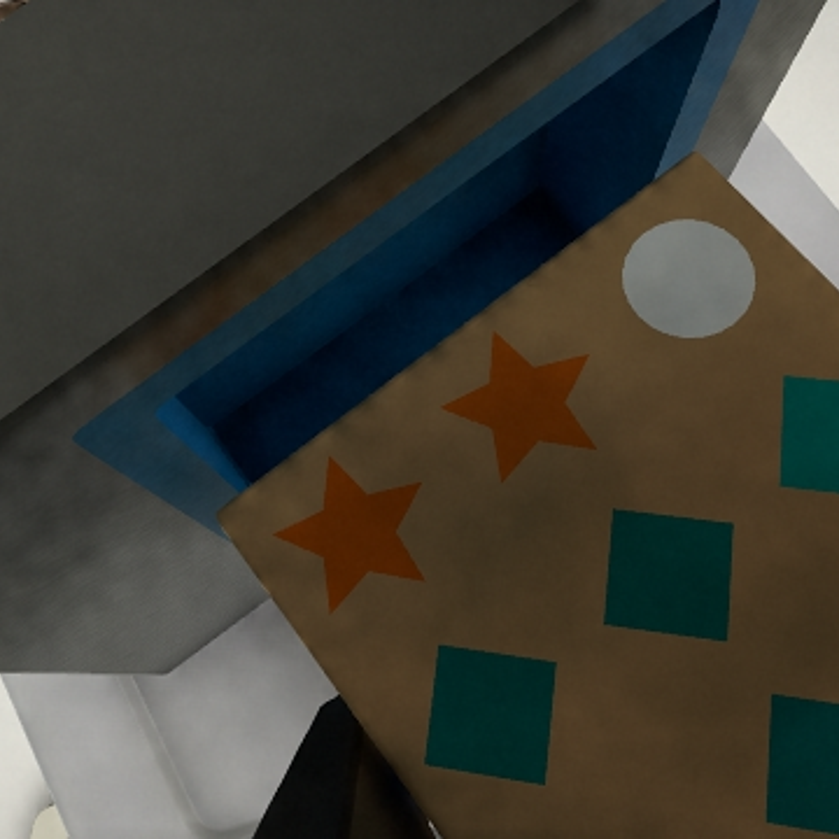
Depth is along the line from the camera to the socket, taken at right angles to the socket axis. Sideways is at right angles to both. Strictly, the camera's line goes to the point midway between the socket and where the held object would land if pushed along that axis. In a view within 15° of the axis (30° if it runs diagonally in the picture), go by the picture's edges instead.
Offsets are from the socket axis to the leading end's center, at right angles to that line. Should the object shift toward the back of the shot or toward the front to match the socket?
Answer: Toward the front

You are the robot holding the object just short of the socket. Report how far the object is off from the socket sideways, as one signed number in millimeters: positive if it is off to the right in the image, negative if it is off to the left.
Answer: -5.0 mm
